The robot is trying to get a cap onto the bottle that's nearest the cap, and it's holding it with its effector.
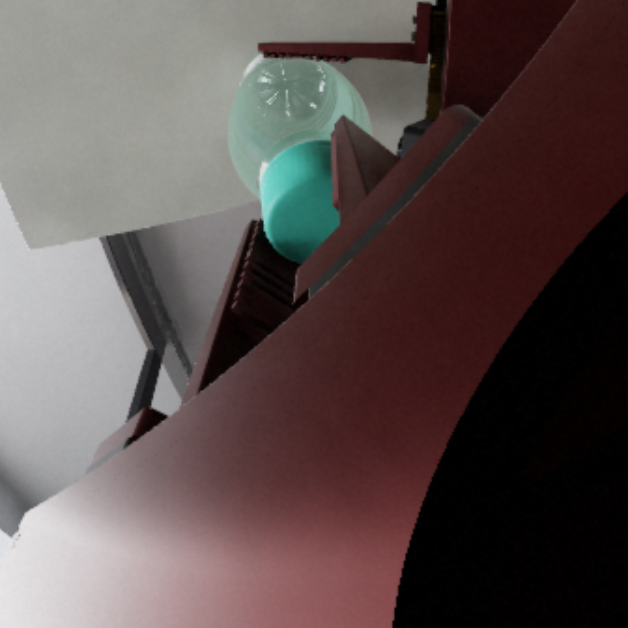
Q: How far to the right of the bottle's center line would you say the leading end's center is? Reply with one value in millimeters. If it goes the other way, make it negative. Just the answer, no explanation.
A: 1

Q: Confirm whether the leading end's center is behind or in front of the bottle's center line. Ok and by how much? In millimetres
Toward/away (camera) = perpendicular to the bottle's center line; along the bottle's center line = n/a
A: in front, 2 mm

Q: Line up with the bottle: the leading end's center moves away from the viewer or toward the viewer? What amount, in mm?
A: away, 2 mm

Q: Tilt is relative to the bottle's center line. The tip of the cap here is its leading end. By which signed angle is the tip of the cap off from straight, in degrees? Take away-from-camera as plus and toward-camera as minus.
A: -11°
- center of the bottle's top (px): (311,181)
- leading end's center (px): (316,188)
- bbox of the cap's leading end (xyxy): [260, 139, 371, 232]
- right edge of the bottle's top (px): (362,166)
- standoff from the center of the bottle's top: 12 mm
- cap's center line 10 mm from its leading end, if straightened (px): (320,202)
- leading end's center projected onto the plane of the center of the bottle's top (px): (312,175)
